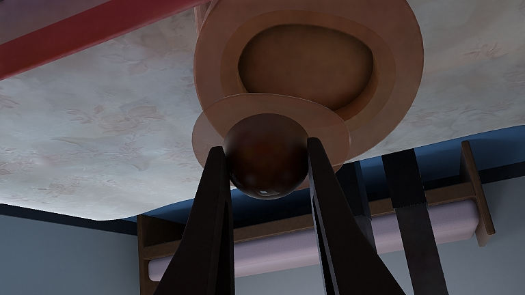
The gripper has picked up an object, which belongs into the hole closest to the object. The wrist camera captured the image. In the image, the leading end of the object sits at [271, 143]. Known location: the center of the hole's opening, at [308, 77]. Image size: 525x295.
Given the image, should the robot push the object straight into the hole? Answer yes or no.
No. Tilt the object's tail end 6° closer to the camera, pivoting on its leading end. Move the object 15 mm right and 5 mm closer to the camera. Then slide it straight in.

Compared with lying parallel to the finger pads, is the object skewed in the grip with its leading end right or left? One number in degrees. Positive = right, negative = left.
0

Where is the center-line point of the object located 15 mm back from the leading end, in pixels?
[273, 175]

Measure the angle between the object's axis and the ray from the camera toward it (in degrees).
39°

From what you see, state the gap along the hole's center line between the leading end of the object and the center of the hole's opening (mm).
33 mm

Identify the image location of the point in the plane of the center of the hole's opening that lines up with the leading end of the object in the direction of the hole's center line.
[269, 95]

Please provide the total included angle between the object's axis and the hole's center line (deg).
6°
